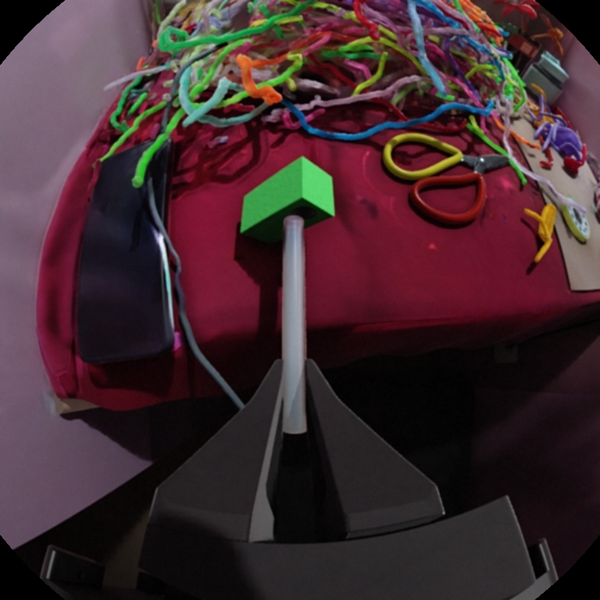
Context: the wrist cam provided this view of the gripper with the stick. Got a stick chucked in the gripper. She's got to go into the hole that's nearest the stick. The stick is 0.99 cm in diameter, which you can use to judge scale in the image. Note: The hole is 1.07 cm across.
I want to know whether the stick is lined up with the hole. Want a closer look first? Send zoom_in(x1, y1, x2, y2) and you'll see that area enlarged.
zoom_in(240, 200, 340, 300)
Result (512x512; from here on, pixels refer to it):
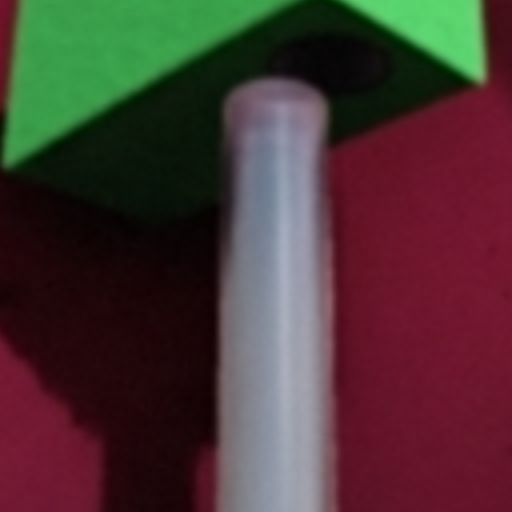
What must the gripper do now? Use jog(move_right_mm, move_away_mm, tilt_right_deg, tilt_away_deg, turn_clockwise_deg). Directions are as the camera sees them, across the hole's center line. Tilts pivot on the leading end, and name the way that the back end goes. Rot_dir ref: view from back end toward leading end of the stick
jog(5.2, -1.7, -1, 5, 0)
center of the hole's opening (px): [329, 66]
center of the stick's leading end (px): [275, 108]
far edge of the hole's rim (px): [328, 94]
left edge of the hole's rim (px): [273, 66]
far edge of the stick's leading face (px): [276, 135]
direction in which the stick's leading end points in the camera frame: [-0.01, -0.95, 0.30]
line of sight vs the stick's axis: 55°
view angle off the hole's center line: 58°
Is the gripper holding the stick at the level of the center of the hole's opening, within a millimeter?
no
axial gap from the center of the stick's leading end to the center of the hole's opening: 3.8 mm
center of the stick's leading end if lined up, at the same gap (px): [329, 99]
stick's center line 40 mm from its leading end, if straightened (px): [271, 507]
